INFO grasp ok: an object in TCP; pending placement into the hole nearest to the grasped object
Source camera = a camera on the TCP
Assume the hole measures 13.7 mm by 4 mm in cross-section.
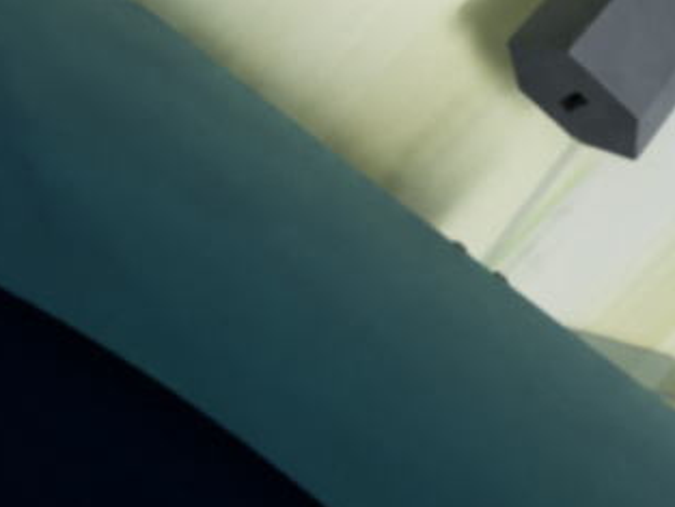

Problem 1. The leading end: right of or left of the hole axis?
right

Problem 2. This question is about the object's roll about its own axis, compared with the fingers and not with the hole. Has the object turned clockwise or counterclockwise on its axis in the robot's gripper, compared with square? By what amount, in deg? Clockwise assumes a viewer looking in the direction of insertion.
9° counterclockwise

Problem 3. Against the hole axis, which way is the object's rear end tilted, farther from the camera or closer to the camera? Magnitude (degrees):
8° farther

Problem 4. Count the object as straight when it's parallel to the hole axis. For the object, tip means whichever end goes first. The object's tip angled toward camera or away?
toward

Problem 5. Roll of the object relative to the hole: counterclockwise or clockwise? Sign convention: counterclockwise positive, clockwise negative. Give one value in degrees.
11
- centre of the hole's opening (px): (572, 102)
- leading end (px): (575, 143)
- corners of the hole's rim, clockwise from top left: (557, 102), (577, 91), (589, 102), (568, 112)
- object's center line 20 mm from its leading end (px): (526, 207)
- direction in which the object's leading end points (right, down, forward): [0.61, -0.79, 0.00]
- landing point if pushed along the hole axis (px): (594, 119)
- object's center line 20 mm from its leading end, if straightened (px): (526, 204)
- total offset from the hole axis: 0.0069 m
